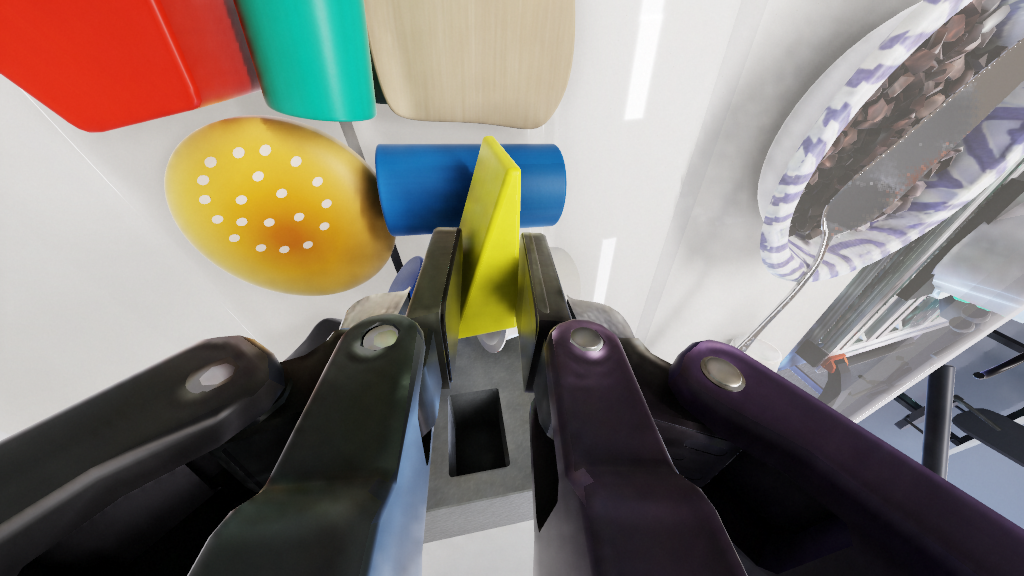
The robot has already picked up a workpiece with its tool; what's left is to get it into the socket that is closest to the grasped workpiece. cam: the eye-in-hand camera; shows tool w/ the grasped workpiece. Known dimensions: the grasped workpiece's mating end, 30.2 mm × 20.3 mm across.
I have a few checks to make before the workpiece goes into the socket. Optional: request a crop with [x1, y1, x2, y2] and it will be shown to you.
[250, 66, 760, 576]
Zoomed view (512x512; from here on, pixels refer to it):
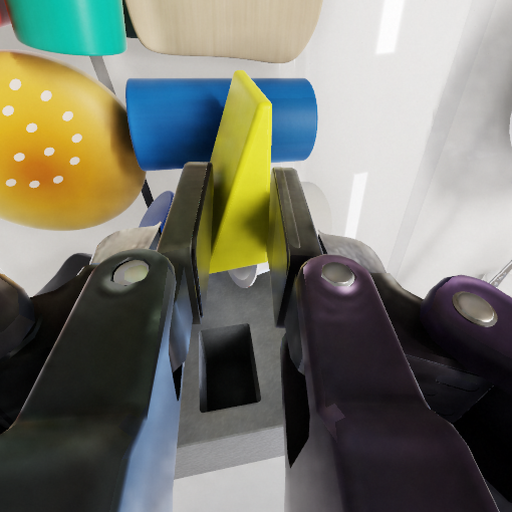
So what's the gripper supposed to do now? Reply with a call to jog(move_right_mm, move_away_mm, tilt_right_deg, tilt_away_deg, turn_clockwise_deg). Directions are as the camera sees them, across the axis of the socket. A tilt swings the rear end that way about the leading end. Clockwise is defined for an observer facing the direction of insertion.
jog(-5.0, -18.3, 2, 0, 4)
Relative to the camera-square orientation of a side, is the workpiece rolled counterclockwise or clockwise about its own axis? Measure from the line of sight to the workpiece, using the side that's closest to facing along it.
counterclockwise
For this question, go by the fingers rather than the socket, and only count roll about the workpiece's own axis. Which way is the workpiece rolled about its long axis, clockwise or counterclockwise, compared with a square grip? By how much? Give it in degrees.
counterclockwise, 10.6 deg
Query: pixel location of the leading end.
(228, 236)
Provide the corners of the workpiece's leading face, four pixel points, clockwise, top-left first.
(195, 214), (248, 206), (269, 263), (203, 276)
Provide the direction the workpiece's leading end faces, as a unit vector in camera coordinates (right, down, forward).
[0.01, 0.77, 0.64]
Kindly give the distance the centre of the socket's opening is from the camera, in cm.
12.8 cm
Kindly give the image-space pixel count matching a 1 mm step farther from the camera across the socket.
2.6
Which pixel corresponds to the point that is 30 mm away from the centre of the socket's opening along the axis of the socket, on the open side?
(221, 318)
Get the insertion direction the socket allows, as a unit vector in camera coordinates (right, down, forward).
[-0.01, 0.78, 0.63]
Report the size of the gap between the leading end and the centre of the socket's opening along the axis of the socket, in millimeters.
48.2 mm
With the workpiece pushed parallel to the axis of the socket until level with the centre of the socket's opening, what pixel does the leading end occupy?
(235, 319)
